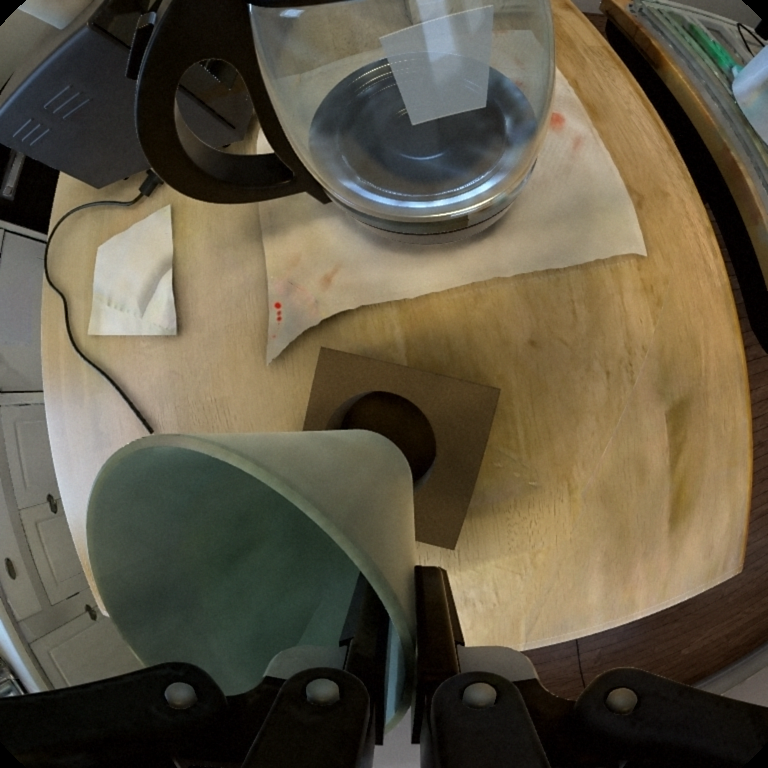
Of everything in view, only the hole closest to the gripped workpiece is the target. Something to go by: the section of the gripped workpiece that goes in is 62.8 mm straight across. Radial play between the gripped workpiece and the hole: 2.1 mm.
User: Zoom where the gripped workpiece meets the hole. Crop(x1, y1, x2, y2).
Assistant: crop(130, 300, 480, 650)
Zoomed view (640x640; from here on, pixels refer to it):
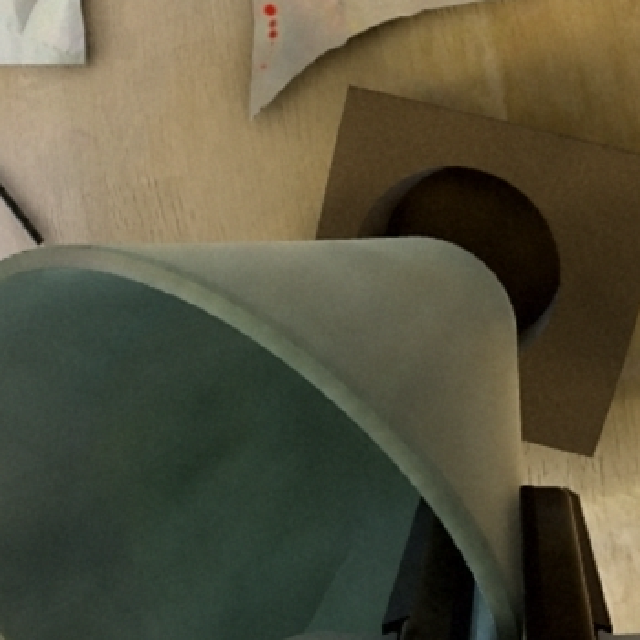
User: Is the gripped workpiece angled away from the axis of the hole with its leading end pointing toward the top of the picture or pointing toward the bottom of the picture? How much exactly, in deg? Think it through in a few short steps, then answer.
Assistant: Leading end at [421, 330]
50 mm back along its center line: [361, 393]
If it were straight, that would be at [363, 390]
The difference has a component of 3.2 px toward the bottom of the picture
At about 4.32 px/mm, that's 3.2 / 4.32 = 0.7 mm
Its tail end leans asin(0.7 / 50) = 1° that way, so its leading end points toward the top of the picture
=> Up, 1°
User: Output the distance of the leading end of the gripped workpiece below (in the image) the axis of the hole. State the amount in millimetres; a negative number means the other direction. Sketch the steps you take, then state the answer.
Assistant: Leading end at [421, 330], hole at [453, 272]
Gap along the axis ≈ 25.1 mm
Pushed straight in, it lands at [440, 310]
Its miss has a component of 38.0 px toward the bottom of the picture
Scale that way ≈ 3.07 px/mm
Offset = 38.0 / 3.07 = 12.4 mm
=> 12.4
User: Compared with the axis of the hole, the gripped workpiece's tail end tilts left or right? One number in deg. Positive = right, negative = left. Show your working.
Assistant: Leading end at [421, 330]
50 mm back along its center line: [361, 393]
If it were straight, that would be at [363, 390]
The difference has a component of 1.8 px left
At about 4.47 px/mm, that's 1.8 / 4.47 = 0.4 mm
Its tail end leans asin(0.4 / 50) = 0° that way
=> 0
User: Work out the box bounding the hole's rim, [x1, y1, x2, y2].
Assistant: [352, 166, 560, 373]
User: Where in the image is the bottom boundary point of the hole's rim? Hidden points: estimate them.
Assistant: [453, 373]
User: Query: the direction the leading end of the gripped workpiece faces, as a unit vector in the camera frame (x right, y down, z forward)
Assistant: [0.19, -0.02, 0.98]
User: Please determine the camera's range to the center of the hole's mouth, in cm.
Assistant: 20.9 cm
